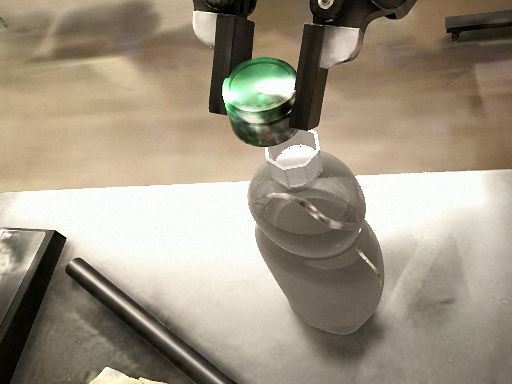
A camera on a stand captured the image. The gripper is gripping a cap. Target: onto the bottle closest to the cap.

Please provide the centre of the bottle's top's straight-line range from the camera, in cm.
18.7 cm
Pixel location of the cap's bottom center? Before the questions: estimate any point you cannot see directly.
x=266, y=118
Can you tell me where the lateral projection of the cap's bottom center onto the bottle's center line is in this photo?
x=286, y=125
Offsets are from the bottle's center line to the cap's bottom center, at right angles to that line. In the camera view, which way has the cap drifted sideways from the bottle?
To the left
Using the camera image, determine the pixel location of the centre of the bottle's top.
x=291, y=145
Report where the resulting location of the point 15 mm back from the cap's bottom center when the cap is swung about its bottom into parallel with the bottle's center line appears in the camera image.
x=259, y=93
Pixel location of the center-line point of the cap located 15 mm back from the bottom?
x=262, y=92
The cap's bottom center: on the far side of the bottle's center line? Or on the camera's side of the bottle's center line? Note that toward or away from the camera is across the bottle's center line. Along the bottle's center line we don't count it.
Far side
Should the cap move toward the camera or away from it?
toward
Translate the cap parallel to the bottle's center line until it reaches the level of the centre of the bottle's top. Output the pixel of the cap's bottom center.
x=273, y=139
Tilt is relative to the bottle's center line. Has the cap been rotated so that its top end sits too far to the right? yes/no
yes
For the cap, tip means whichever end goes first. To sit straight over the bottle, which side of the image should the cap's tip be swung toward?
Right
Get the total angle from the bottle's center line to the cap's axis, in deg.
5°
